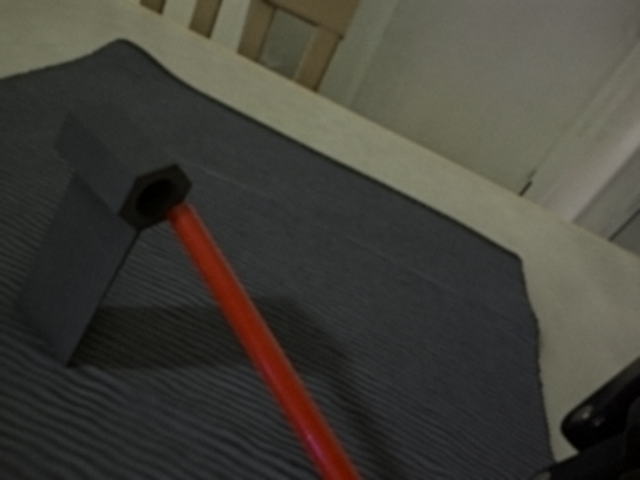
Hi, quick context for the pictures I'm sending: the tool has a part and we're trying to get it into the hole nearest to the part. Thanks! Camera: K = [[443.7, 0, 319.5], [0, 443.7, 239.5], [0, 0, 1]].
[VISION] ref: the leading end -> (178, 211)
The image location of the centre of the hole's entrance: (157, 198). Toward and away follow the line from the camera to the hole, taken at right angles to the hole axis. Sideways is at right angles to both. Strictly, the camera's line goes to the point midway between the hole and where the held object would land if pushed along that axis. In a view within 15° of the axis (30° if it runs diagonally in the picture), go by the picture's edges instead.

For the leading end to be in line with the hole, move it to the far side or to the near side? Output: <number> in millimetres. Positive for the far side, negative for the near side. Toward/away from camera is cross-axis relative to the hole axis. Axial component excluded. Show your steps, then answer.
Leading end at (178, 211), hole at (157, 198)
Gap along the axis ≈ 3.8 mm
Pushed straight in, it lands at (170, 203)
Its miss has a component of 12.6 px to the far side
Scale that way ≈ 2.27 px/mm
Offset = 12.6 / 2.27 = 5.6 mm
Answer: -5.6

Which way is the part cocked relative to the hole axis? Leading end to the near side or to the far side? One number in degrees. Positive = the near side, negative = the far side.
8

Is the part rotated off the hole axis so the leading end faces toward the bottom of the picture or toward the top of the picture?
up
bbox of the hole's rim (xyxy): [135, 178, 177, 218]
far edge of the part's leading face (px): (183, 215)
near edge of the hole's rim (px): (145, 187)
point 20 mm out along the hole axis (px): (204, 244)
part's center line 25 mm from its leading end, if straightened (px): (237, 268)
